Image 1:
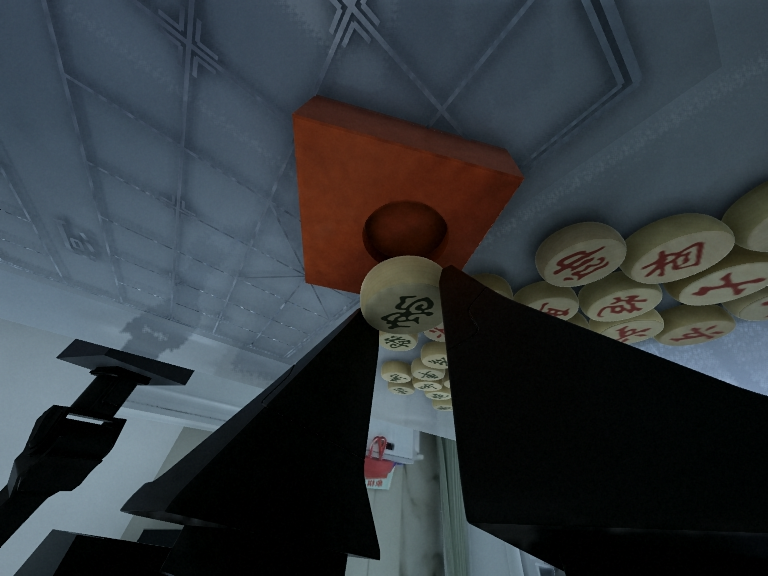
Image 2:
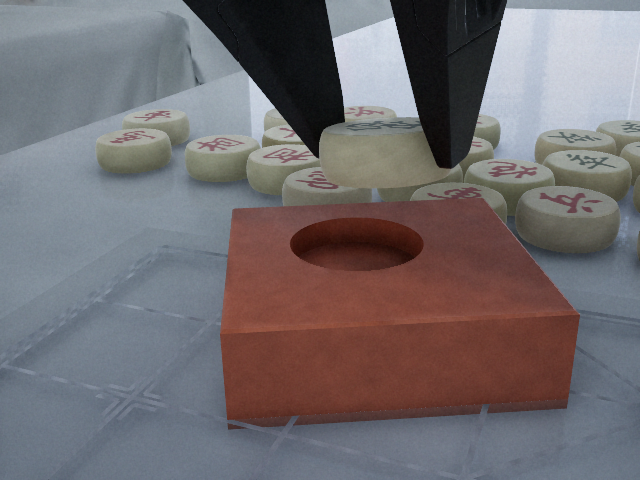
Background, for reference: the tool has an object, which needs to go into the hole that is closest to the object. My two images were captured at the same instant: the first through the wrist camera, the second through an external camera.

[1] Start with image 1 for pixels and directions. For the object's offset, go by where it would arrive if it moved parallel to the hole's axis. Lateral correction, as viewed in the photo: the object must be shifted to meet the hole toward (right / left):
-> Left

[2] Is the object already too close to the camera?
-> No

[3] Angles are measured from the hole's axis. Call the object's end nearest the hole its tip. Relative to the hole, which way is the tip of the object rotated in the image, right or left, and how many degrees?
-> Left, 7 degrees
